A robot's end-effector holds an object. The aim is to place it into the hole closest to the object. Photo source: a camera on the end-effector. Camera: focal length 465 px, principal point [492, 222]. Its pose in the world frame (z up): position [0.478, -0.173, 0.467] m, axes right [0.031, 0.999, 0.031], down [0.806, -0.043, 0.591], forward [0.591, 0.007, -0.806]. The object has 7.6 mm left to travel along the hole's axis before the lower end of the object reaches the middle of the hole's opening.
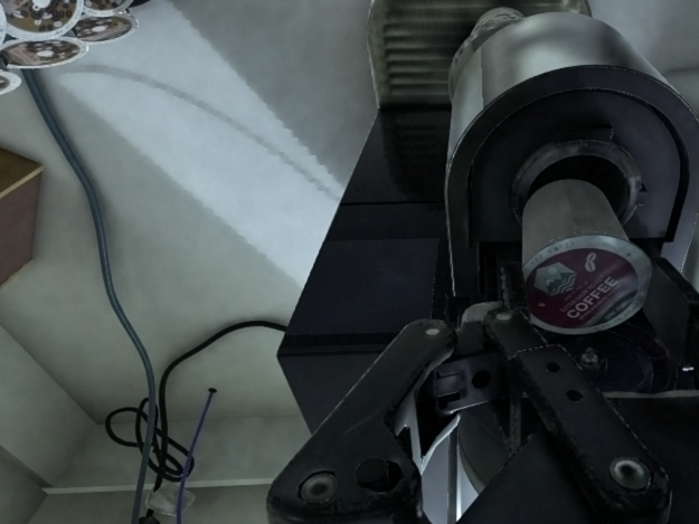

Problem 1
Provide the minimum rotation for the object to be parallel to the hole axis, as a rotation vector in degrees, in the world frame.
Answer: [-1, -1, 0]
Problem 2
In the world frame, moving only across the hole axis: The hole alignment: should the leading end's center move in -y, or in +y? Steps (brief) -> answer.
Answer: Move right ≈ 6.8 mm, along [-0.30, 0.95, 0.00]
Move away from the camera ≈ 0.4 mm, along [0.95, 0.30, 0.00]
y: 6.8 × 0.95 + 0.4 × 0.3 = 6.6 mm
Answer: +y
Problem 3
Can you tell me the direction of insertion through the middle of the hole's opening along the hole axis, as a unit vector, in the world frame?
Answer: [0.00, 0.00, -1.00]
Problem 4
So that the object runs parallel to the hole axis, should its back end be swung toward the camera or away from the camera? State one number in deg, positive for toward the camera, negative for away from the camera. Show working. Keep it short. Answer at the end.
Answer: Leading end at [565, 214]
30 mm back along its center line: [576, 261]
If it were straight, that would be at [577, 260]
The difference has a component of 0.9 px away from the camera
At about 1.95 px/mm, that's 0.9 / 1.95 = 0.5 mm
Its back end leans asin(0.5 / 30) = 1° that way, so its leading end points toward the camera
Answer: 1
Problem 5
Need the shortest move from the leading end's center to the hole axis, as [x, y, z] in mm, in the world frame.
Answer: [-1.7, 6.6, 0.0]
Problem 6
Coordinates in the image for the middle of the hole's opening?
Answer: [577, 201]
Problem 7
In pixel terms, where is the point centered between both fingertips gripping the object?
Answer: [580, 280]
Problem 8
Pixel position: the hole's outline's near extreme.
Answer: [565, 157]
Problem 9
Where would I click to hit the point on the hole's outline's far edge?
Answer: [588, 239]
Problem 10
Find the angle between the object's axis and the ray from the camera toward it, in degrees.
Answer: 38°
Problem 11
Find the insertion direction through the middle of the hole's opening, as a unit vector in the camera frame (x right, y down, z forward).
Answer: [-0.03, -0.59, 0.81]
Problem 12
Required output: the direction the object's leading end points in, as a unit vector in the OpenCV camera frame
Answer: [-0.02, -0.61, 0.79]
